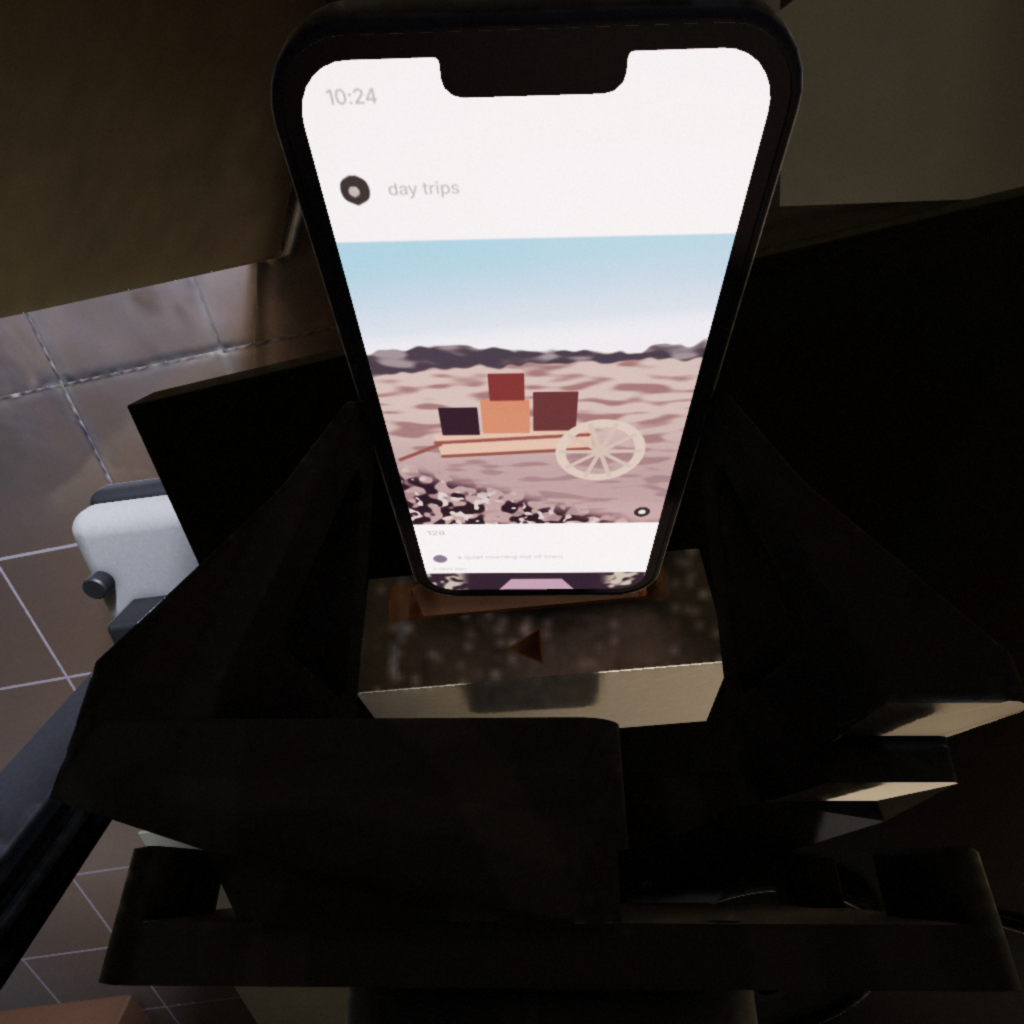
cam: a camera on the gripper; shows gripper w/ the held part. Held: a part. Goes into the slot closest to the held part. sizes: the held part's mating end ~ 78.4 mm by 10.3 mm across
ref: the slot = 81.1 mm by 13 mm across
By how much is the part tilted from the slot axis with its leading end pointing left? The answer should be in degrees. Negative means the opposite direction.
+4
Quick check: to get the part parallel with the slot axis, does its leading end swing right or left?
Right
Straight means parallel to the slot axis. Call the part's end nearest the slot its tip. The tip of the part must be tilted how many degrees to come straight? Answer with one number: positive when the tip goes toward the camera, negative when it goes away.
+2°
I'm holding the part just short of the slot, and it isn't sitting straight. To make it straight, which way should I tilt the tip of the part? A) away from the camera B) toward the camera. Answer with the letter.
B
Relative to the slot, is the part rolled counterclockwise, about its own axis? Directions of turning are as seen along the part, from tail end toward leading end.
No
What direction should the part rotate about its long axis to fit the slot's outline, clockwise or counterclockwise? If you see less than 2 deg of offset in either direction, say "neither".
Counterclockwise
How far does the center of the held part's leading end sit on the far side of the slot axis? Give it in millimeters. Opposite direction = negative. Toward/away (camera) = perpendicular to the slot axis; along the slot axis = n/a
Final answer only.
-0.5
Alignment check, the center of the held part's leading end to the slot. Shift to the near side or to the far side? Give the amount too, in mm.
Far side, 0.5 mm
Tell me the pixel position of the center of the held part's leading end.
(535, 584)
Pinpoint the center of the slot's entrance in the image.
(526, 590)
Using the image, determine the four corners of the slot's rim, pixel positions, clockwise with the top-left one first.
(410, 584), (641, 563), (648, 595), (408, 617)
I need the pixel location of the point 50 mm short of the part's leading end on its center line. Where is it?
(534, 493)
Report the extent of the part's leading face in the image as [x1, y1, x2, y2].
[440, 571, 632, 597]
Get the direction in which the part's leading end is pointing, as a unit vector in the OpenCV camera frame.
[0.03, 0.59, 0.81]
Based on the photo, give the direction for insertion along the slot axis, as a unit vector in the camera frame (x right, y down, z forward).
[0.10, 0.61, 0.79]
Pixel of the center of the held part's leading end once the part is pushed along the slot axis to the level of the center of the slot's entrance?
(536, 590)
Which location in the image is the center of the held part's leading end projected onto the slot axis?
(525, 584)
